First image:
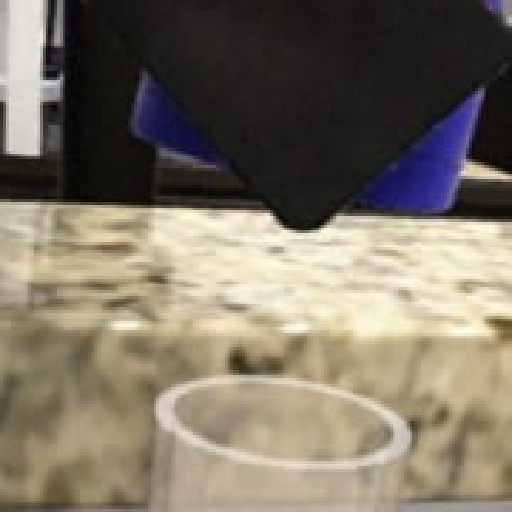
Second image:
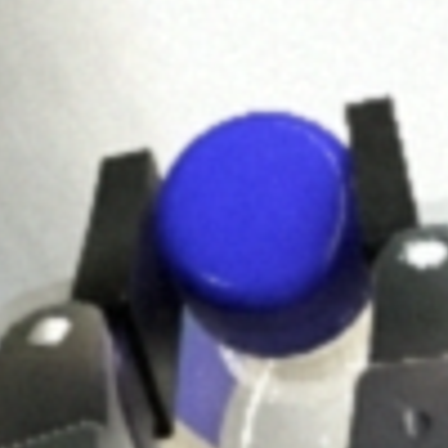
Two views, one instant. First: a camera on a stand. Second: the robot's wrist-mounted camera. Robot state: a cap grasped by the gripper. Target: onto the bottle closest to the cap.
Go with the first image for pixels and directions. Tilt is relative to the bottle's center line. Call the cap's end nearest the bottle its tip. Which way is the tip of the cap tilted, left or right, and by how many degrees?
Left, 8 degrees
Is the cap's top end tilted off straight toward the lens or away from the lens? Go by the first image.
Away from the lens, 2 degrees.
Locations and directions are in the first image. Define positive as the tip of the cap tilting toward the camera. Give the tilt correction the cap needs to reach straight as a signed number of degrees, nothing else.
-2
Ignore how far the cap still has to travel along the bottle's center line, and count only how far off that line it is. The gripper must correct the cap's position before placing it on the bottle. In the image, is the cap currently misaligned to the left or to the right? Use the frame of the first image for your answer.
To the left
